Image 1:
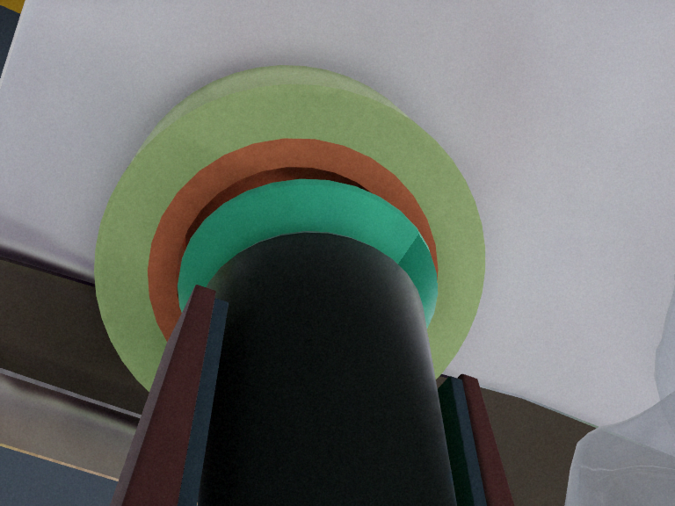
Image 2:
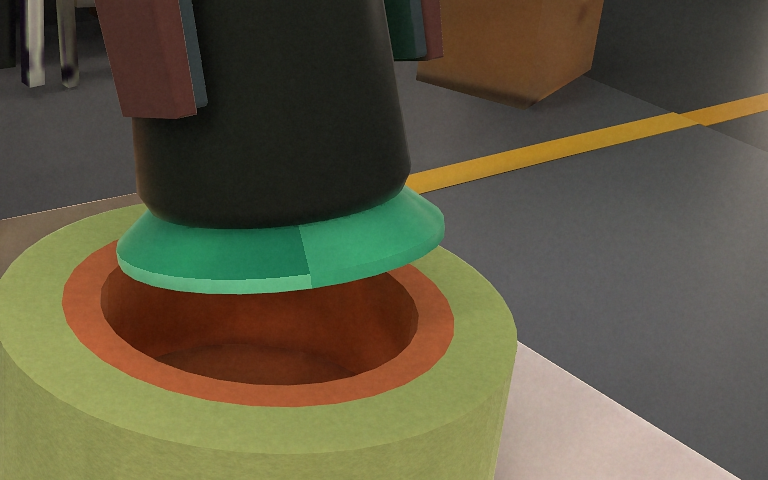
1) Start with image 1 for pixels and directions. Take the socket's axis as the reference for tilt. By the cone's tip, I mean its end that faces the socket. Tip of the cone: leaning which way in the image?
Right
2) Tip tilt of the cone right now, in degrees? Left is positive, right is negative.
-6°
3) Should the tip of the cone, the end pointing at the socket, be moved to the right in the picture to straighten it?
No
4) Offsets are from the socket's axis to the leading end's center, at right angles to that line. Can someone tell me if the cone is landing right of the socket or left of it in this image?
It's landing right of it.
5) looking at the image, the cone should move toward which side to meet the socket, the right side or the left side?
the left side
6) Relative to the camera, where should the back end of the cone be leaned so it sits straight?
Toward the camera
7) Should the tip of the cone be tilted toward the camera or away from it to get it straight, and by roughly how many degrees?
Away from the camera, 13°
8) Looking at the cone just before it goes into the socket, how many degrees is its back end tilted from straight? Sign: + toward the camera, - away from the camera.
-13°
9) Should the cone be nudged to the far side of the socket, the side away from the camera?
Yes
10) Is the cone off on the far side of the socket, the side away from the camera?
No
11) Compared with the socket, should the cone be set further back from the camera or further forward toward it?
Further back
